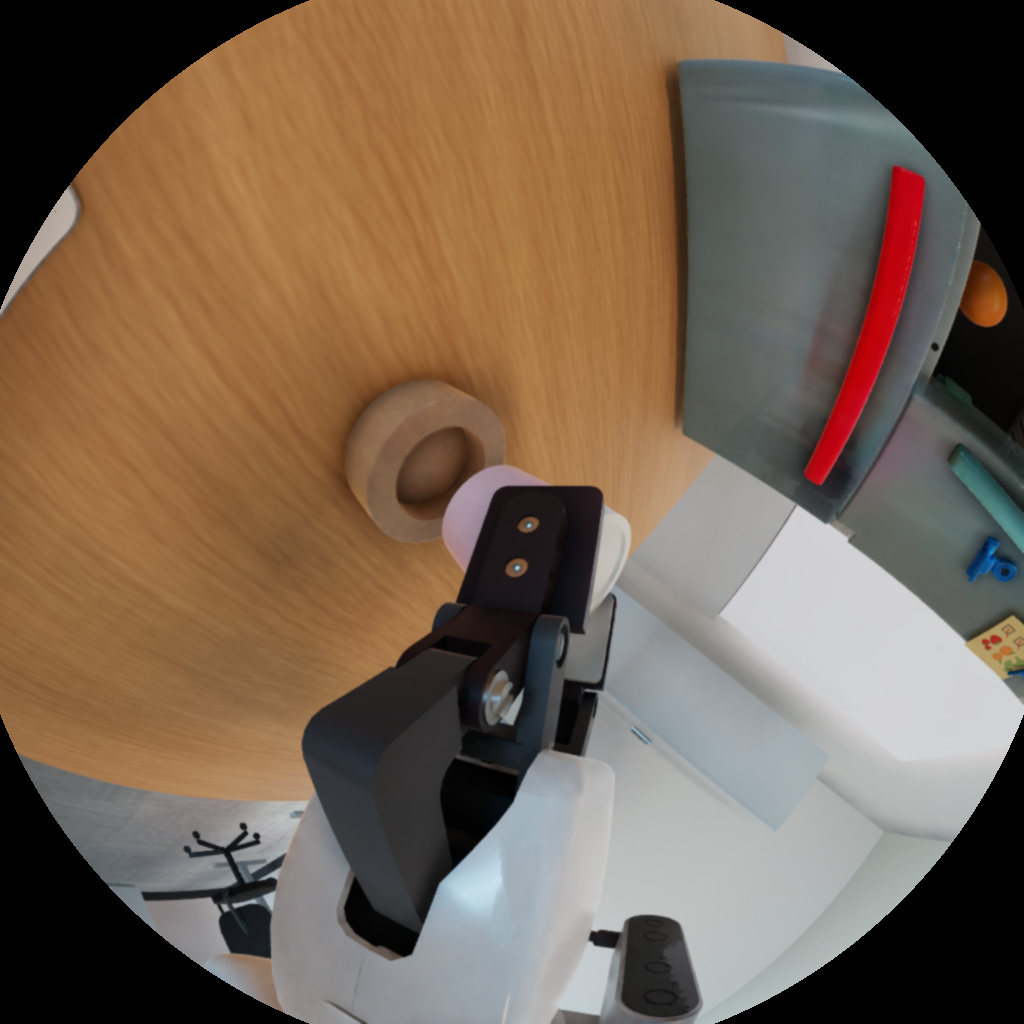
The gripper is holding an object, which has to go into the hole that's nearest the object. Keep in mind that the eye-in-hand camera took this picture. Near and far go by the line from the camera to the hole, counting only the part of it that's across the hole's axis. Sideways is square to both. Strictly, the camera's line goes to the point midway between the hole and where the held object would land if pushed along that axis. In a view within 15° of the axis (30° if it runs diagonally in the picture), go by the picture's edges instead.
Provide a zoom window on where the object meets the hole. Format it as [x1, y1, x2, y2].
[370, 380, 570, 580]
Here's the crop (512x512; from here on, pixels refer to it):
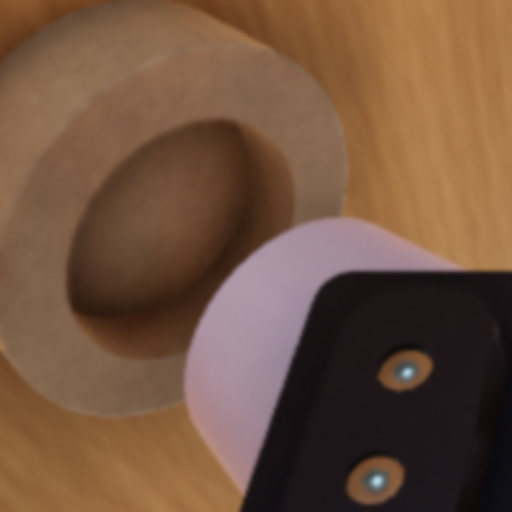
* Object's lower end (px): x=305, y=344
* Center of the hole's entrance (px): x=187, y=245
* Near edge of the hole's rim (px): x=107, y=175
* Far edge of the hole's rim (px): x=253, y=301
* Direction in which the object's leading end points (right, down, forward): [-0.61, -0.48, 0.63]
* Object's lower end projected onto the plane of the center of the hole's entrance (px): x=195, y=250
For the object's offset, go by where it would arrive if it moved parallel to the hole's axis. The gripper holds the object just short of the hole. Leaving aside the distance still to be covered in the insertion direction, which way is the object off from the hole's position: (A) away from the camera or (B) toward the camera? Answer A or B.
A
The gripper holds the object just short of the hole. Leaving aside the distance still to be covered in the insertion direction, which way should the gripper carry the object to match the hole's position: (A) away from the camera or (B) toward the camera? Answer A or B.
B
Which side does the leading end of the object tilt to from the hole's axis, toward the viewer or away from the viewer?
Away
